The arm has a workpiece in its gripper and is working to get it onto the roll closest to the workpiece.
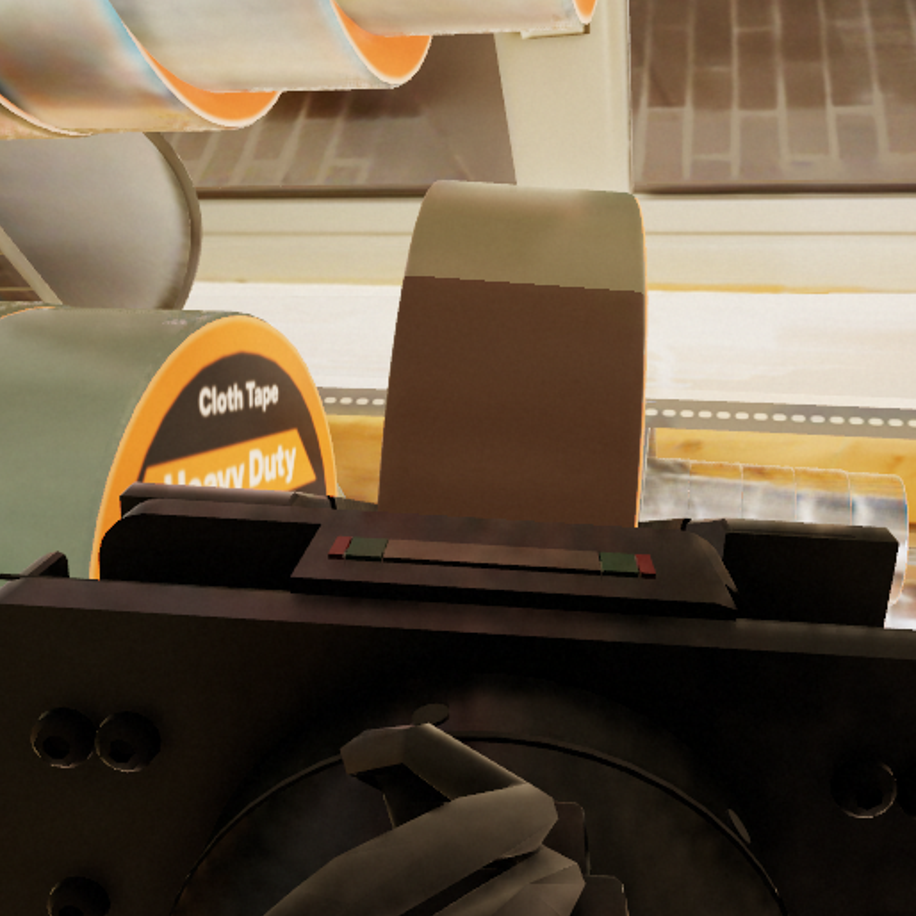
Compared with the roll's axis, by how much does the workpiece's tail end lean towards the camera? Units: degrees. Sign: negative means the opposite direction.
-10
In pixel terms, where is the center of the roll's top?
x=245, y=566
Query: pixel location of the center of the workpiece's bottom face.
x=421, y=465
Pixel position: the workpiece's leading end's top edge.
x=444, y=196
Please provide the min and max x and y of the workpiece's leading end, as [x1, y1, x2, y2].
[371, 179, 452, 755]
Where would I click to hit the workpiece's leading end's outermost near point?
x=379, y=439
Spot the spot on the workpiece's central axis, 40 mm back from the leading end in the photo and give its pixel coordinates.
x=587, y=478
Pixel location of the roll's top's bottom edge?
x=222, y=823
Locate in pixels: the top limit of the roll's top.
x=268, y=320
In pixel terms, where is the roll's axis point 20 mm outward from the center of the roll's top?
x=321, y=572
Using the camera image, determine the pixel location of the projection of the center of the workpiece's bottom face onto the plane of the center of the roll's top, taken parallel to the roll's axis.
x=254, y=456
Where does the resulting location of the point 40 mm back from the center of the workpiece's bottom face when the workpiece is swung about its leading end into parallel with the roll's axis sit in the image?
x=587, y=475
